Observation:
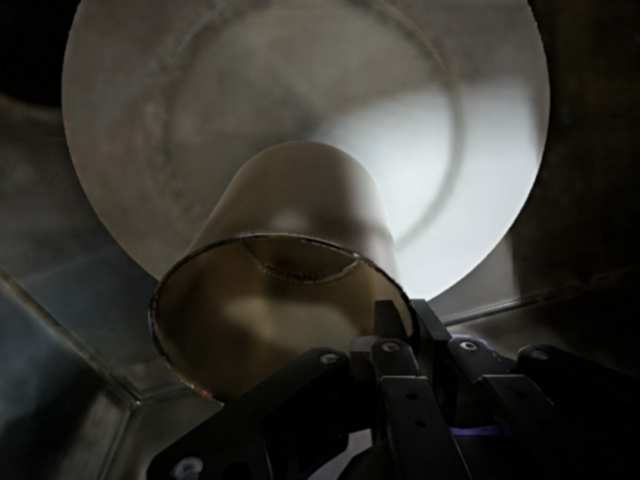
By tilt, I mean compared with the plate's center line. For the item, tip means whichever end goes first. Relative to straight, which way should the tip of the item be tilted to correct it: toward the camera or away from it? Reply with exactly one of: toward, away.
away
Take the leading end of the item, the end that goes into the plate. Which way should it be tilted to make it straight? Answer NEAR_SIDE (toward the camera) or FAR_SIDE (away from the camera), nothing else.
FAR_SIDE
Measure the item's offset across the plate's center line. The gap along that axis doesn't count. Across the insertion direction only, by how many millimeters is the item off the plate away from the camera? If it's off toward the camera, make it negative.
+21.3 mm
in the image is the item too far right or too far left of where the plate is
too far right
